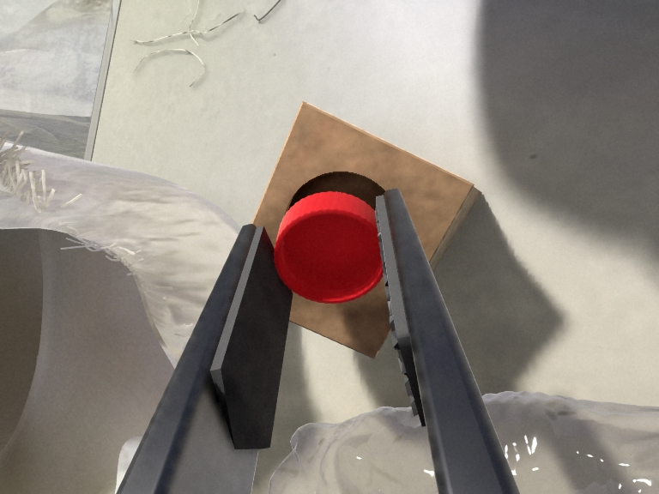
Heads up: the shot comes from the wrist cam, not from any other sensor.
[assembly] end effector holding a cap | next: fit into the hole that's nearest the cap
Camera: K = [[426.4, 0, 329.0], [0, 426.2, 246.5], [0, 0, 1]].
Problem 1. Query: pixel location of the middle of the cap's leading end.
(331, 237)

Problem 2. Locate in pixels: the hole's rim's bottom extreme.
(340, 284)

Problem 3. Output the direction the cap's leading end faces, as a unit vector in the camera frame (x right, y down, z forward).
[0.02, -0.54, 0.84]

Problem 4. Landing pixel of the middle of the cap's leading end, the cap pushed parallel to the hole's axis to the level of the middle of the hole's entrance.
(333, 230)

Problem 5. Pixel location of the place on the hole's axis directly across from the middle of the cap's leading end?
(339, 238)

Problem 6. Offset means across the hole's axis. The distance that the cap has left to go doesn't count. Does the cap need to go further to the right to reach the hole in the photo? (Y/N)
Y

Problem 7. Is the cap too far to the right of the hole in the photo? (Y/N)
N

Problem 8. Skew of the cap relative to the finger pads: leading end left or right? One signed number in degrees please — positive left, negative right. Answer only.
0

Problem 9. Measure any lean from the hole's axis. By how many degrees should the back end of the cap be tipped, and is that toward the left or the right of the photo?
2°, toward the left.

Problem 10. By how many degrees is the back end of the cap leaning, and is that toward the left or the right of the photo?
2°, toward the right.

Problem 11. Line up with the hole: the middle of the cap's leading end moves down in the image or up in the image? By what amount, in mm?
0.0 mm

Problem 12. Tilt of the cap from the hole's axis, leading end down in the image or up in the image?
Up
